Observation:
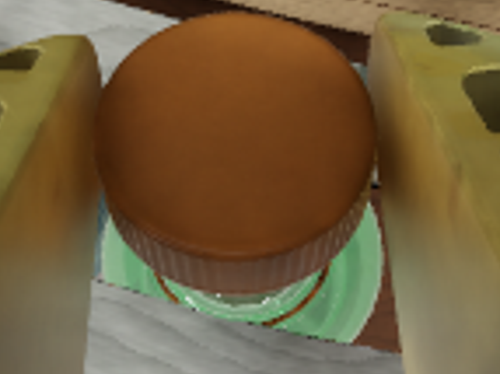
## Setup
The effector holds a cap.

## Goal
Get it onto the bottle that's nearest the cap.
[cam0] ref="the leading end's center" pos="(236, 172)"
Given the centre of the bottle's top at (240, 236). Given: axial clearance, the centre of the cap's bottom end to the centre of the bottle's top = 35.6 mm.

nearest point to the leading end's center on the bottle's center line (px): (241, 212)
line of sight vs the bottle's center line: 5°
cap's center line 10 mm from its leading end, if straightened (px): (236, 158)
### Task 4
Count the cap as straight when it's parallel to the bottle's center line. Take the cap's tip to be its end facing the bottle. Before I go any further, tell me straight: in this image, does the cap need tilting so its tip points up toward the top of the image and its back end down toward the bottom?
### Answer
Yes
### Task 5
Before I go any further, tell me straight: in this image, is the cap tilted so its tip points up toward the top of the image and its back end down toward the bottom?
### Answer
No
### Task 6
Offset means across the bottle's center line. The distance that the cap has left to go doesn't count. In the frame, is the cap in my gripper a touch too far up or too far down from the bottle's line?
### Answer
up
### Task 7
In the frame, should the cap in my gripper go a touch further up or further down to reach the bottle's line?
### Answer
down
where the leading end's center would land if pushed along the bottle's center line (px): (236, 207)
